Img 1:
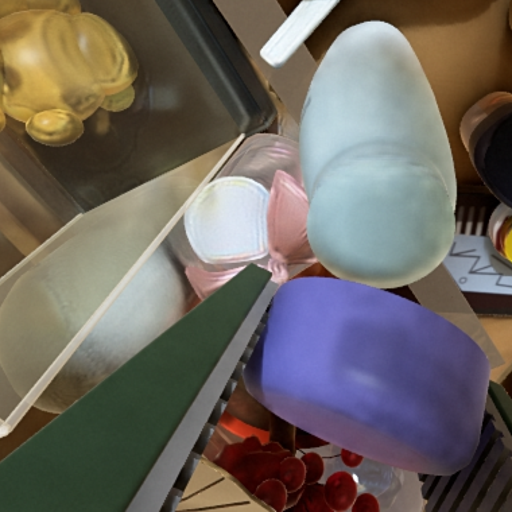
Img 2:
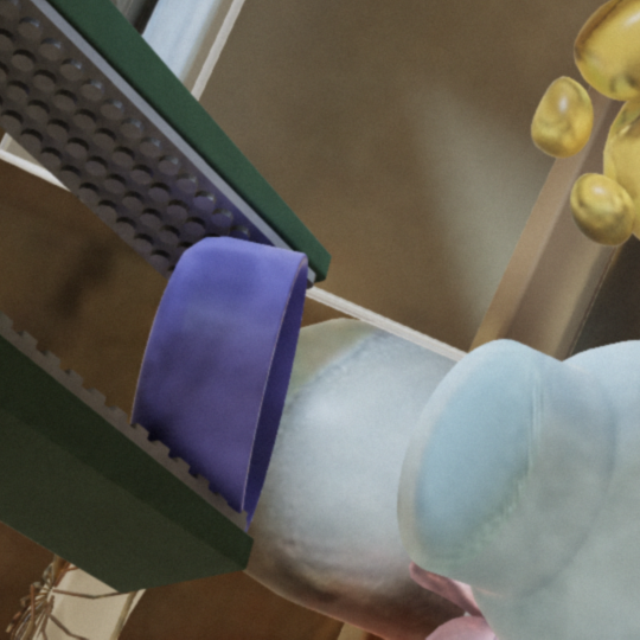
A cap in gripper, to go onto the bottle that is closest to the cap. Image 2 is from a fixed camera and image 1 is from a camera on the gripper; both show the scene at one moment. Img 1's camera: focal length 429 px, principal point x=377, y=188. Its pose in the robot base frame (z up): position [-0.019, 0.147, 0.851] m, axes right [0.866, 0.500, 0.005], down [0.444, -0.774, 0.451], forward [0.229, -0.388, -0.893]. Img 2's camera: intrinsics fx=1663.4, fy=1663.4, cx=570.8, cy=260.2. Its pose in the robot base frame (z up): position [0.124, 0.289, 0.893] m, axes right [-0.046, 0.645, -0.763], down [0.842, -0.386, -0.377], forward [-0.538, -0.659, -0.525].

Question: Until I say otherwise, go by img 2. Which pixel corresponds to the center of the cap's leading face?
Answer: x=275, y=395
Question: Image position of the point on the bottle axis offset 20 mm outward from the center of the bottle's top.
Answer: x=361, y=410
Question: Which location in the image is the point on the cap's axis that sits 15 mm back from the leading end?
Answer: x=173, y=373
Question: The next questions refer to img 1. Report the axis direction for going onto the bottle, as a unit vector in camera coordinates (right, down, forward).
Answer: [-0.01, -0.45, 0.89]
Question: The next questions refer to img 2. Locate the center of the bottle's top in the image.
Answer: x=468, y=453
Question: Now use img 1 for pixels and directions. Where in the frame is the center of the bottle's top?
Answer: x=380, y=230
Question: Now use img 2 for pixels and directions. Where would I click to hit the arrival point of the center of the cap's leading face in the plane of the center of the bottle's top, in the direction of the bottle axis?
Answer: x=454, y=465
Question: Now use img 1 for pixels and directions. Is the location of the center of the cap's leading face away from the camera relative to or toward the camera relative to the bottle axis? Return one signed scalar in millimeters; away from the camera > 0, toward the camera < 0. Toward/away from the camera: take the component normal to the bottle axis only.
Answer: 3.4
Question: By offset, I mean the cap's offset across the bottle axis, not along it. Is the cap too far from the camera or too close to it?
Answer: Too far from the camera, by 3.4 mm.
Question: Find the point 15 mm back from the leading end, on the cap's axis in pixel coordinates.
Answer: x=349, y=421
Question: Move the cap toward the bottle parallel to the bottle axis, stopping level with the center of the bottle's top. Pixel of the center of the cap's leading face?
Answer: x=377, y=241
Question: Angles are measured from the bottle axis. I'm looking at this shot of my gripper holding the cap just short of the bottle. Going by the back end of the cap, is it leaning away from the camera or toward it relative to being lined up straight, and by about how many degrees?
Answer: Away from the camera, 24°
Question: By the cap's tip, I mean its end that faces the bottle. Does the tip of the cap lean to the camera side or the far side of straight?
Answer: It leans to the camera side, by 24°.
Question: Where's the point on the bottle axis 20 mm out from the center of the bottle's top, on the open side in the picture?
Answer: x=382, y=280
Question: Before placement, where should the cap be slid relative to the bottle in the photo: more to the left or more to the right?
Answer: It should be slid more to the right.
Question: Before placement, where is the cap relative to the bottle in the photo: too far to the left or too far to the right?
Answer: It's too far to the left.
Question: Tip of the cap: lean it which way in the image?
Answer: Left
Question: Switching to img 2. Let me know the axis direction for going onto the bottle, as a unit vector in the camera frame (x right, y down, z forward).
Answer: [0.76, 0.38, 0.53]
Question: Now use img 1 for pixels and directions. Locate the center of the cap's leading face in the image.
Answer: x=377, y=337
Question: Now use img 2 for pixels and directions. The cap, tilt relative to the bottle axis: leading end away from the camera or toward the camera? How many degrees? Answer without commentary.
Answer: toward, 29 deg
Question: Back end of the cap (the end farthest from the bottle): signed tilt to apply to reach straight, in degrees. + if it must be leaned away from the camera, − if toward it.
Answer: -29°
